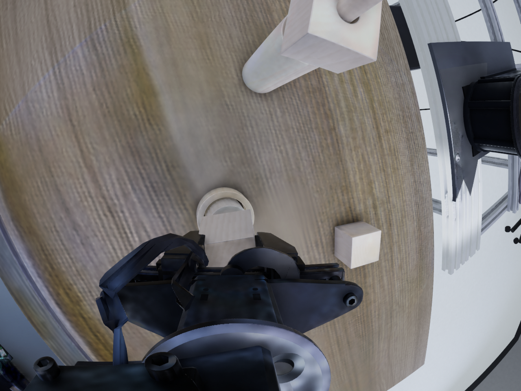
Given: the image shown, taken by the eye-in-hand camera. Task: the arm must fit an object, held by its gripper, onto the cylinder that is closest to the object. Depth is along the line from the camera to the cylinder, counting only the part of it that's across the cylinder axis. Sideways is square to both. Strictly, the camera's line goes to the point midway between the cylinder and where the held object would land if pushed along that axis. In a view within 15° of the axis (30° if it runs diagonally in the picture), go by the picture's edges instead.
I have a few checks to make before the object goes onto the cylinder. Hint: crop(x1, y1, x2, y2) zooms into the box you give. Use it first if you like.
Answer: crop(160, 190, 260, 290)
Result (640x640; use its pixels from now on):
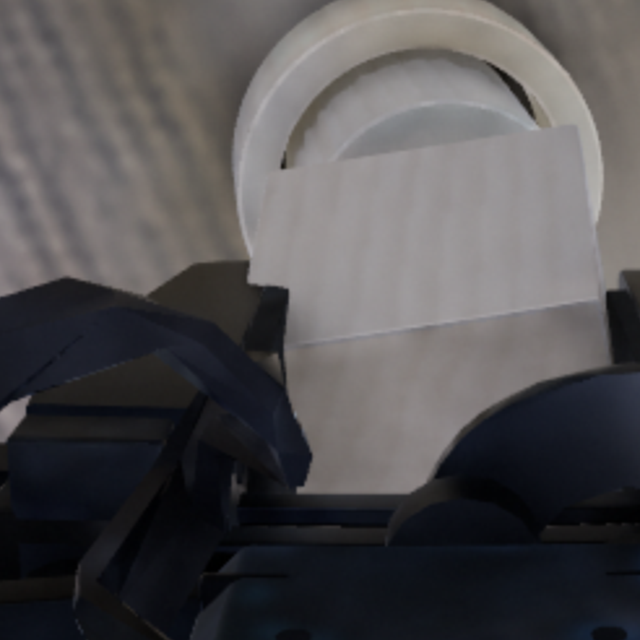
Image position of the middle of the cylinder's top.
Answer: (444, 236)
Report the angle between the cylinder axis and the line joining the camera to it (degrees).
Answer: 21
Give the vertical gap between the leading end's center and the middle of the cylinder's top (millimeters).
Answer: 12.9
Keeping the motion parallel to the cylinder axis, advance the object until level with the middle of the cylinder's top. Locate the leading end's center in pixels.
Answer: (430, 235)
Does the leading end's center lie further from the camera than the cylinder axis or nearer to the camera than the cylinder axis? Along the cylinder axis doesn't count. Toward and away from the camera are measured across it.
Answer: nearer
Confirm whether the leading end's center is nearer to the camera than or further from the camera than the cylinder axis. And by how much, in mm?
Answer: 0.8 mm nearer
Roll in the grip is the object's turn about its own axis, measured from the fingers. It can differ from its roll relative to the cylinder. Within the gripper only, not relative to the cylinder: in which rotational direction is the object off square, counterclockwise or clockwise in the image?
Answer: Counterclockwise
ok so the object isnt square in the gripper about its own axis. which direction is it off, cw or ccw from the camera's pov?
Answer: ccw
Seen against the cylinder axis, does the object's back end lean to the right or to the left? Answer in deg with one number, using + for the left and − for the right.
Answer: 13
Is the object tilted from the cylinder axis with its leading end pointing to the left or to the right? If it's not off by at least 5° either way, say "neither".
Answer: right
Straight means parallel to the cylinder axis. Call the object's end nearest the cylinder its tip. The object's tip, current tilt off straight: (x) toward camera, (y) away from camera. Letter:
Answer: x
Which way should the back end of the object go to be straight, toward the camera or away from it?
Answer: Toward the camera, by 8°.
